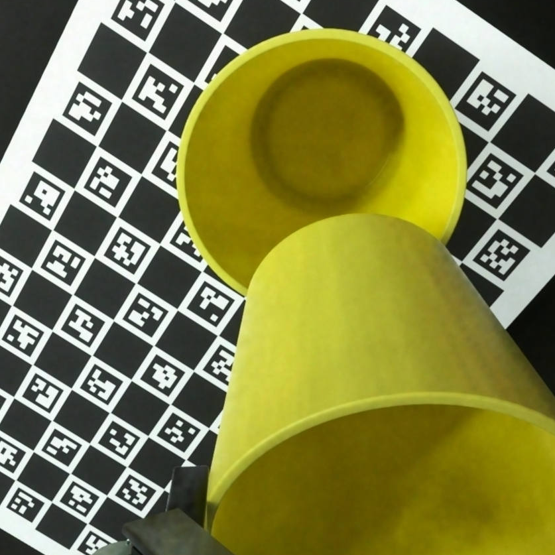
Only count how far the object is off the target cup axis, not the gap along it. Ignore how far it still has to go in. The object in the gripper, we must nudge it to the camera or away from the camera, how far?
To the camera, 30 mm.
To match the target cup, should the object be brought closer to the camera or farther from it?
Closer
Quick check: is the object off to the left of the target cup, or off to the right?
It's off to the right.
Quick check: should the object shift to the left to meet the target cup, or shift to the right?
It should shift to the left.
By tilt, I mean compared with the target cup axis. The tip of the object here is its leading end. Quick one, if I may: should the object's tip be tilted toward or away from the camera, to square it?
Away
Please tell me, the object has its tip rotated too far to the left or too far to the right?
Too far to the left.
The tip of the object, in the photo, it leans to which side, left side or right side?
left
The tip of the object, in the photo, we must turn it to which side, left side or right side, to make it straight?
right
